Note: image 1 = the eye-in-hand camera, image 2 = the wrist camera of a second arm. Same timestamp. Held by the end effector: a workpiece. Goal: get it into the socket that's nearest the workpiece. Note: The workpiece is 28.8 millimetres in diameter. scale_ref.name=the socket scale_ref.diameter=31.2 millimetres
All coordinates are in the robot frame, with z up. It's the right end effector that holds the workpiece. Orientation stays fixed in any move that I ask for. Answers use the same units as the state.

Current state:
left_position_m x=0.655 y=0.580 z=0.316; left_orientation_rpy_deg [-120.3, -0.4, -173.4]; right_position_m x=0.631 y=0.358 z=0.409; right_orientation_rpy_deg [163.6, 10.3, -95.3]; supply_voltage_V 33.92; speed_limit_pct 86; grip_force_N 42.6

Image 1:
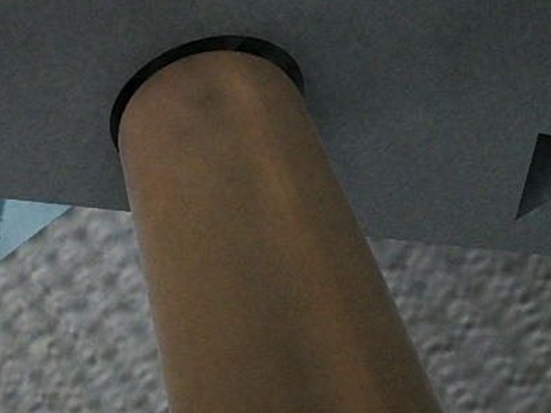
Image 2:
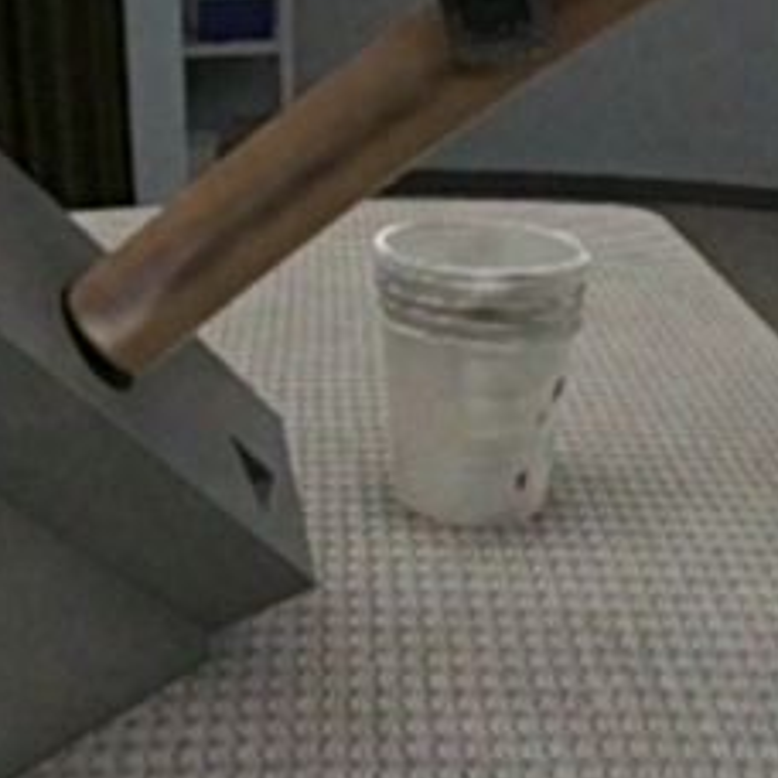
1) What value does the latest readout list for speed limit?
86%
